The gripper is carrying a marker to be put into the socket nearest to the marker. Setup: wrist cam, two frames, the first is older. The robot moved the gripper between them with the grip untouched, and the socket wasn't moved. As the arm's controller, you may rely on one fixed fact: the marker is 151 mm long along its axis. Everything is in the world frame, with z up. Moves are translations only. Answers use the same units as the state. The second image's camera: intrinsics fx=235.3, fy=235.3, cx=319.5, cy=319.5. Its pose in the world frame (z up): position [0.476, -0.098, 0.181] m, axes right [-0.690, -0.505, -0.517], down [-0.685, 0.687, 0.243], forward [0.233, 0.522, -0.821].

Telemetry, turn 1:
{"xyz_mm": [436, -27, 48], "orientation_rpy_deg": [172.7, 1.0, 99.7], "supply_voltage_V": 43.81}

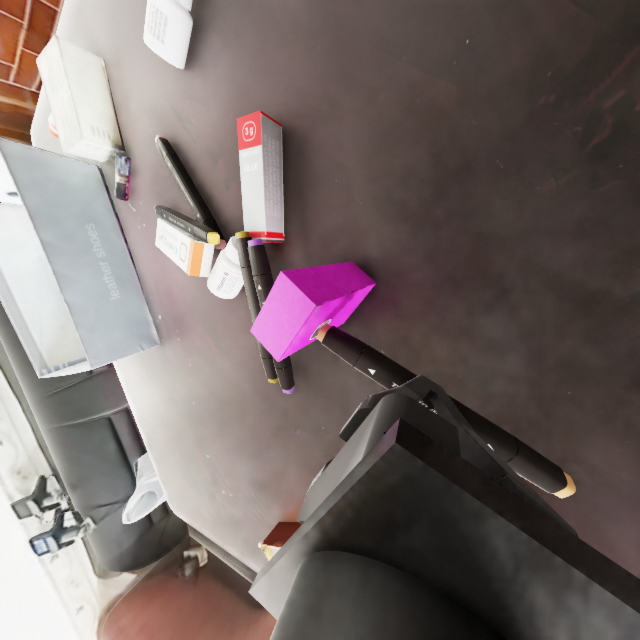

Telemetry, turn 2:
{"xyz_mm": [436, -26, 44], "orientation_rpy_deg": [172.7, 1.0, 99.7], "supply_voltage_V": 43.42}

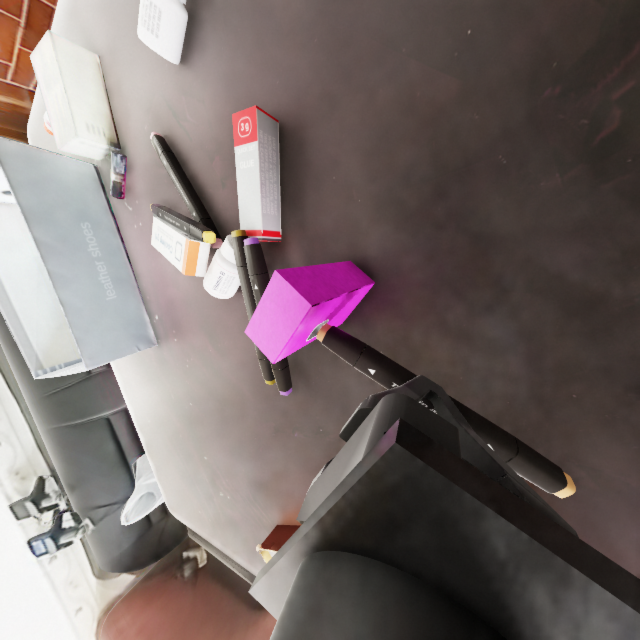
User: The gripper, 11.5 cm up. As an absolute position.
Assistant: [436, -26, 159]

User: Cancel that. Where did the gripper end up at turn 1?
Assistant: [436, -27, 48]

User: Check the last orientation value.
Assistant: [172.7, 1.0, 99.7]
